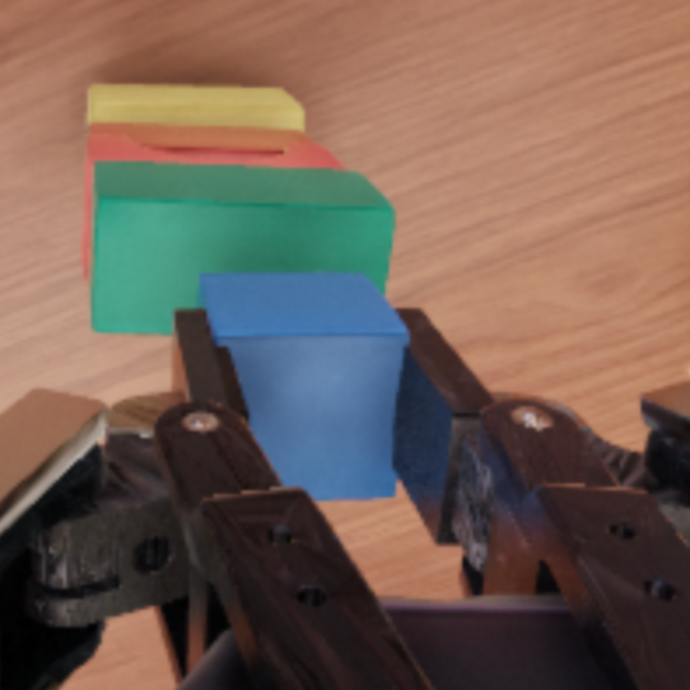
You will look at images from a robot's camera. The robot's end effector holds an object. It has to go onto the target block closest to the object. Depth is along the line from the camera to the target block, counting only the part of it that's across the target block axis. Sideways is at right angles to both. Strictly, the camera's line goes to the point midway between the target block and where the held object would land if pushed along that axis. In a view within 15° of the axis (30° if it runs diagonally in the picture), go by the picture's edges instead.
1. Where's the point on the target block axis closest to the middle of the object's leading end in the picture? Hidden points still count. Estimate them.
[261, 309]

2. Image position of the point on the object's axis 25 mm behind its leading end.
[305, 409]

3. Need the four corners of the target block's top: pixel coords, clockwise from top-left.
[95, 196], [399, 206], [380, 341], [89, 335]

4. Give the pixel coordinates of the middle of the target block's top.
[242, 271]

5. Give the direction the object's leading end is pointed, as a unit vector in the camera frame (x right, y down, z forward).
[-0.03, -0.29, 0.96]

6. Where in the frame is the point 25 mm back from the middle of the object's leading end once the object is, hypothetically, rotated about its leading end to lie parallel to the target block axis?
[310, 413]

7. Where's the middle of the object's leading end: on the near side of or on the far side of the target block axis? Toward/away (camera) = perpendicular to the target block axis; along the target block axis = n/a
far side

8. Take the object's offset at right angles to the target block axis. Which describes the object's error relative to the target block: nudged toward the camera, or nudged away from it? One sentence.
It's nudged away from the camera.

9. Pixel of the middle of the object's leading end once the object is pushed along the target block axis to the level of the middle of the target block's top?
[258, 305]

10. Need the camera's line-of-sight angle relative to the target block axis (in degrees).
23 deg
